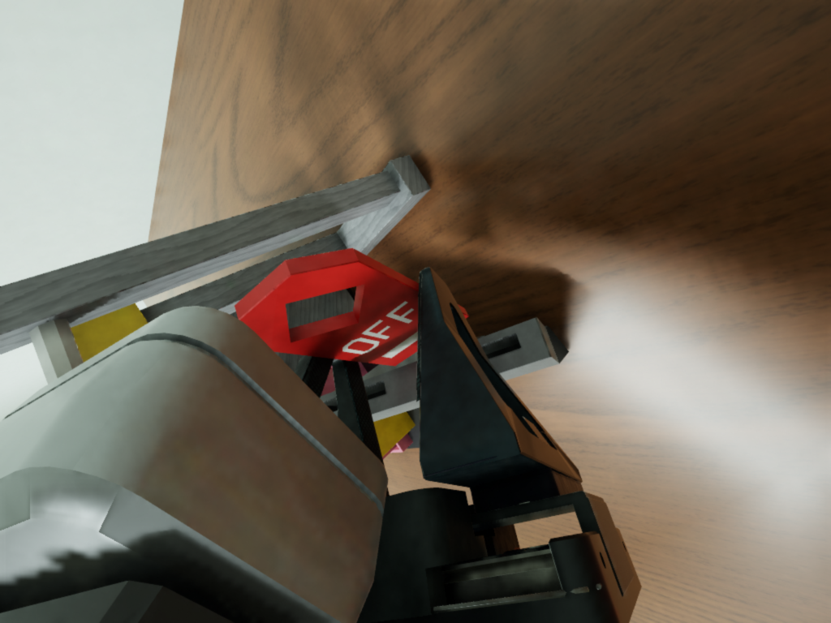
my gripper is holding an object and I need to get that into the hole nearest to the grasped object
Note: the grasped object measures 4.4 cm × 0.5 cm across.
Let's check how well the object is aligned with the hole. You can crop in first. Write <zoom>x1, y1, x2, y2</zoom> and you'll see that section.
<zoom>150, 140, 540, 530</zoom>
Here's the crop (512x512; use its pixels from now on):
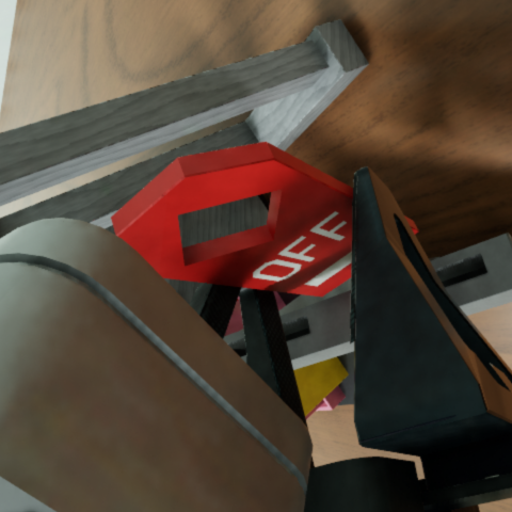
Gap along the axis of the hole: 2.7 mm
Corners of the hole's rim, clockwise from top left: (358, 296), (480, 253), (487, 272), (363, 315)
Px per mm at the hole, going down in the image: 3.0
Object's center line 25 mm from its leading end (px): (330, 249)
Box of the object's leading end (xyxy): [316, 219, 419, 297]
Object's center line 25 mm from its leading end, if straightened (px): (331, 245)
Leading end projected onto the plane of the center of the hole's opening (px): (369, 261)
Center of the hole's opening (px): (419, 285)

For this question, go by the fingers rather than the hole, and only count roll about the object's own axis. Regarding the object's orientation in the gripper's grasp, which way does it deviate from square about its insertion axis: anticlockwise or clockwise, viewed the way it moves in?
Anticlockwise
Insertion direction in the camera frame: [0.46, 0.24, 0.85]
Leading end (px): (365, 259)
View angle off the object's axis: 28°
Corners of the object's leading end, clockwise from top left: (316, 285), (412, 219), (419, 231), (322, 297)

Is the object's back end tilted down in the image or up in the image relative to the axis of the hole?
Down

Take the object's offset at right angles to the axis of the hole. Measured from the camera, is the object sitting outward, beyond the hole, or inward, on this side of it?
Outward

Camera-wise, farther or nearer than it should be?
Farther

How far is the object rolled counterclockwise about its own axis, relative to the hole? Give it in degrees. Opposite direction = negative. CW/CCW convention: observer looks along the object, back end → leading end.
13

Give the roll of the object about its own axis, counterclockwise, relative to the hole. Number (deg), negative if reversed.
13
